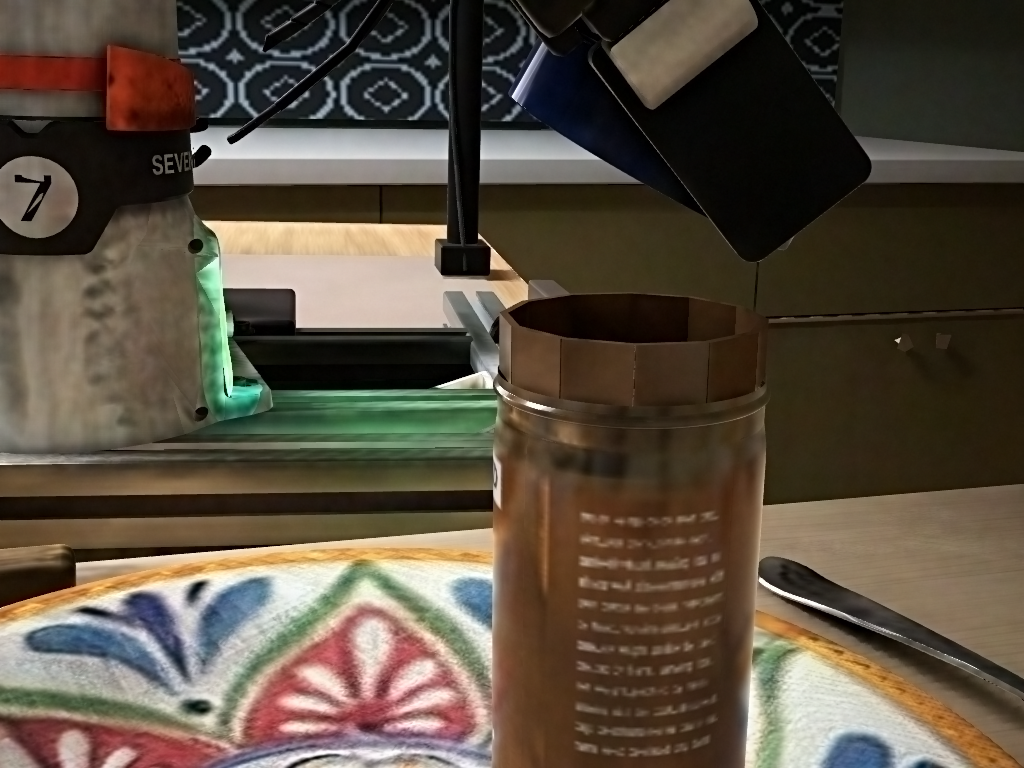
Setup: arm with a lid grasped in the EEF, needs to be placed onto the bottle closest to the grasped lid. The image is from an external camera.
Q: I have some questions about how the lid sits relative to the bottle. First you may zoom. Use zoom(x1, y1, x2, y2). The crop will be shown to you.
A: zoom(460, 0, 980, 520)
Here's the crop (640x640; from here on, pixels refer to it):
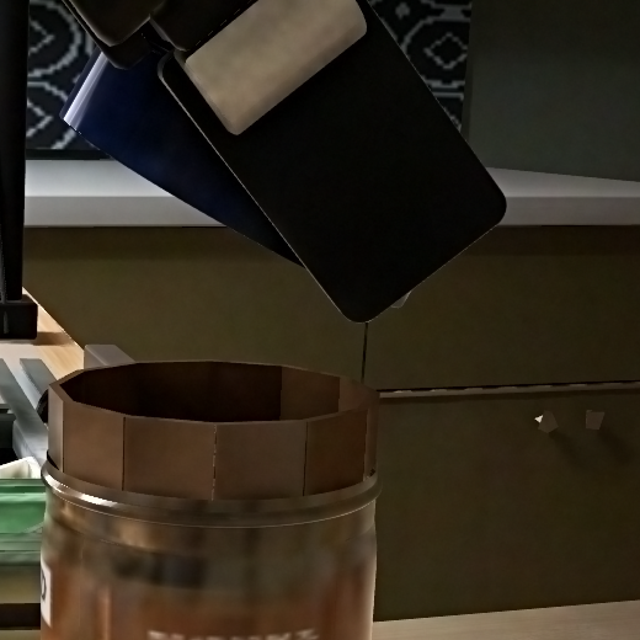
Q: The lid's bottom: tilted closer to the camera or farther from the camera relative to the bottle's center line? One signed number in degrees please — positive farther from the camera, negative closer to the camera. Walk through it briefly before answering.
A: If it were straight, the lid would be seen about 86° from end-on
It's seen about 86° from end-on
Its top leans 86 - 86 = 0°
Answer: 0
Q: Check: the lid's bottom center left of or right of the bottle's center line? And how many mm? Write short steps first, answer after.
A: Bottom at (230, 209), bottle at (213, 386)
Gap along the axis ≈ 23.9 mm
Pushed straight on, it lands at (221, 390)
Its miss has a component of 7.9 px right
Scale that way ≈ 7.43 px/mm
Offset = 7.9 / 7.43 = 1.1 mm
Answer: 1.1 mm right
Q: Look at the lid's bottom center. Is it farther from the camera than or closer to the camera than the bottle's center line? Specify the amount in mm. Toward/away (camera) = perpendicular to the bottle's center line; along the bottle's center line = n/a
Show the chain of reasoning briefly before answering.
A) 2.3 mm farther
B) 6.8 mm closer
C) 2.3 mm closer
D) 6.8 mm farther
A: Bottom at (230, 209), bottle at (213, 386)
Gap along the axis ≈ 23.9 mm
Pushed straight on, it lands at (221, 390)
Its miss has a component of 3.2 px closer to the camera
Scale that way ≈ 1.42 px/mm
Offset = 3.2 / 1.42 = 2.3 mm
Answer: C
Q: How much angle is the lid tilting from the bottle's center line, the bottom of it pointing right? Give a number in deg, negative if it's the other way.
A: -27
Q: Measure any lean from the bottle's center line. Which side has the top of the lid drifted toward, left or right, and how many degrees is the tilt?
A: Right, 27°
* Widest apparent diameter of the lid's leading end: 393 px
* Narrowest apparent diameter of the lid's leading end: 29 px
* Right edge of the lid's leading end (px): (399, 304)
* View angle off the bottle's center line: 79°
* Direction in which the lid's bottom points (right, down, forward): [-0.47, 0.84, 0.28]
